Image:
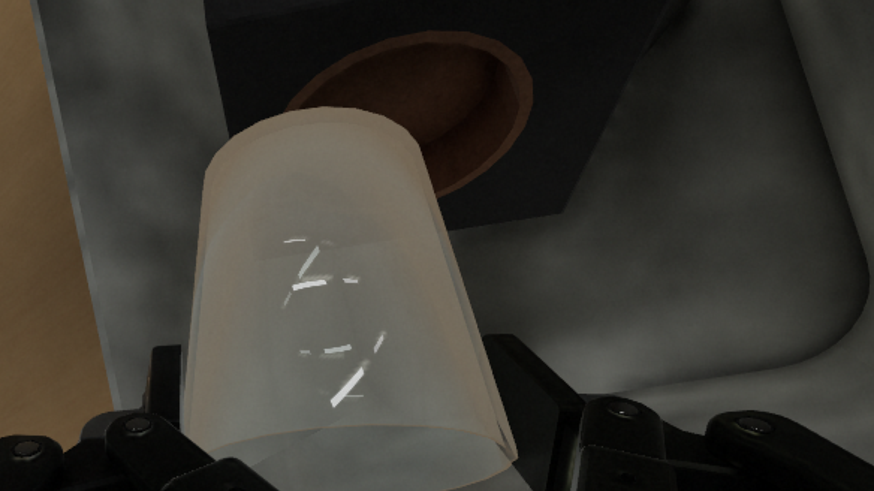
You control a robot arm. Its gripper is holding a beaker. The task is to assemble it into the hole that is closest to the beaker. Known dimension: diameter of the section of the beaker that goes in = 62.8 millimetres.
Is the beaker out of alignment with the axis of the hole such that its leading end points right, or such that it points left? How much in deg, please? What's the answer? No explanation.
3.5 degrees right
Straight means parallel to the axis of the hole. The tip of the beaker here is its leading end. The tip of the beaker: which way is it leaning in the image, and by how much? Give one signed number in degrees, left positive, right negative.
-3.5°
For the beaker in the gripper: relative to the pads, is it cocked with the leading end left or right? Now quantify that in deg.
1.1 degrees right
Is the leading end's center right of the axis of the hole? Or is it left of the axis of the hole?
Left
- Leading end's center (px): [310, 185]
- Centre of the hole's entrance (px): [397, 137]
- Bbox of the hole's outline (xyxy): [281, 42, 520, 208]
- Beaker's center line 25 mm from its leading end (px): [319, 262]
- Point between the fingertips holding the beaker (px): [323, 362]
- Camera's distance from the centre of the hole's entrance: 20.3 cm
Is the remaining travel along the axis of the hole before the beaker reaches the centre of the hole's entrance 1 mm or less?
No
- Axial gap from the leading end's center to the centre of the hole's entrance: 10.7 mm
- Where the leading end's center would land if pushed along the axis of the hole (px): [305, 155]
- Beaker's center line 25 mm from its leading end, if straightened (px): [324, 261]
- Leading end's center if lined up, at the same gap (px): [404, 167]
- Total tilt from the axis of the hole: 3.5 degrees
